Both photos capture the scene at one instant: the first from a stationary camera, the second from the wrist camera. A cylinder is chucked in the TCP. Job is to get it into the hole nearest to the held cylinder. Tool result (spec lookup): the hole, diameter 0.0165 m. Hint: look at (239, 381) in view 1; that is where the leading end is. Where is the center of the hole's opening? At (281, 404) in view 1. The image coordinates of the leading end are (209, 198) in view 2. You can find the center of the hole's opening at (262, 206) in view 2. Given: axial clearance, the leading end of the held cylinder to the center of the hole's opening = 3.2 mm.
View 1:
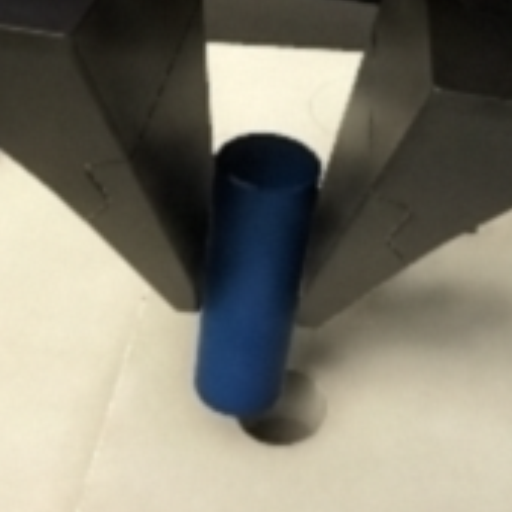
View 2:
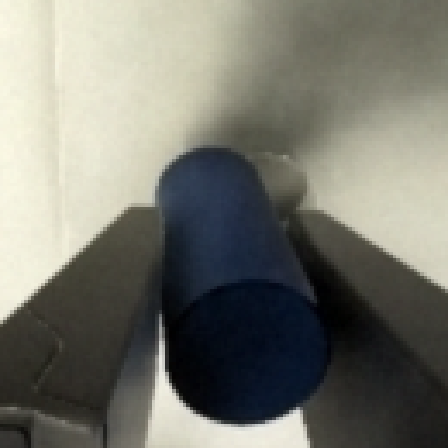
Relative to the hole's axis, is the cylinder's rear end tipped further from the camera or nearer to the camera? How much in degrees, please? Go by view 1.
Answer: Nearer, 0.6°
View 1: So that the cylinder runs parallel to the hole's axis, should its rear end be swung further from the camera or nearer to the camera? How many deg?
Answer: Further, 0.6°
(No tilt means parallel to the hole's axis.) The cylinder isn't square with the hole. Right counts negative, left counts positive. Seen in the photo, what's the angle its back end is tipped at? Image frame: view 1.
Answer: -5.1°
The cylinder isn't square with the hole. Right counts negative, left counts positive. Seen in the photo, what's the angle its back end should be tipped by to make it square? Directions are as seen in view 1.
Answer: 5.1°
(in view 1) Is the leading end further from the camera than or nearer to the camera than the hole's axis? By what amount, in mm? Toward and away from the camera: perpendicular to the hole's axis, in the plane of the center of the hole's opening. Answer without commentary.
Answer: Further, 2.7 mm
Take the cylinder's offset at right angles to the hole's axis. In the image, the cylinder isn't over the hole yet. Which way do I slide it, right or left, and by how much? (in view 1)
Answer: Right, 7.9 mm
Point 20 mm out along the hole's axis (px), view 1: (285, 324)
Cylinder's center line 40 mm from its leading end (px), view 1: (263, 206)
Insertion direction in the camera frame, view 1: [-0.07, 0.88, 0.47]
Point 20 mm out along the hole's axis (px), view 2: (269, 255)
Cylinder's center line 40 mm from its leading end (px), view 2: (239, 317)
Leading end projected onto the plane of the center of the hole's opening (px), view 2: (209, 192)
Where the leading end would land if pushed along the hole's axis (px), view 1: (239, 393)
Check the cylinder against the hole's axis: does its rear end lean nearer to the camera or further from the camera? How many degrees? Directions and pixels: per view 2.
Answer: Further, 0.7°
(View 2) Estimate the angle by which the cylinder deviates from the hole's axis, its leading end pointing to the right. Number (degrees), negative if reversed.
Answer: -5.0
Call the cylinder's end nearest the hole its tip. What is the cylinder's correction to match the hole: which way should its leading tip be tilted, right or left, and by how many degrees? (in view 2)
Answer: Right, 5.0 degrees
